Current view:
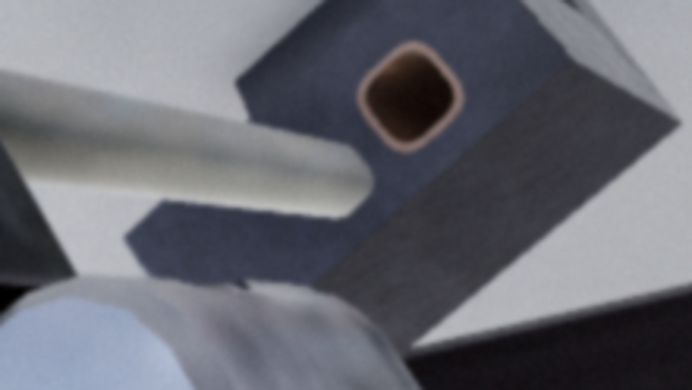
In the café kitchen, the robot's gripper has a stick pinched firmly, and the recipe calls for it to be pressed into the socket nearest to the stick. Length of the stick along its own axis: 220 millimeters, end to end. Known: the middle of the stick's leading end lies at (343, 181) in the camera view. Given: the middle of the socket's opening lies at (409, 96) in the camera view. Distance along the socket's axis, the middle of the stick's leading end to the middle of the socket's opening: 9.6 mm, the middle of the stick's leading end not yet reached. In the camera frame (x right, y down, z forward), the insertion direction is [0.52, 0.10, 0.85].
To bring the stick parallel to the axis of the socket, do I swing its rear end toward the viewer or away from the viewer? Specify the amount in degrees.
Toward, 3°
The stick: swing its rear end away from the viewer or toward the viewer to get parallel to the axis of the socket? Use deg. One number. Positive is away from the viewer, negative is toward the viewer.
-3
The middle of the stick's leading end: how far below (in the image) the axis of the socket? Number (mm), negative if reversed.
9.0
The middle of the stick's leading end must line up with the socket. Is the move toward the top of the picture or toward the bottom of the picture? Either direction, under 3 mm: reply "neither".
Up
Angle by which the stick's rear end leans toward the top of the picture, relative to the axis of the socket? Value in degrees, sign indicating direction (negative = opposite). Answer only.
-1
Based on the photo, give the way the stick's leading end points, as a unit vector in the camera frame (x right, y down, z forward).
[0.57, 0.09, 0.81]
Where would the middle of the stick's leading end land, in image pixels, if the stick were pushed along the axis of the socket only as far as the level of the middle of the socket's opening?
(383, 190)
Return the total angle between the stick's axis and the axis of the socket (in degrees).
3°
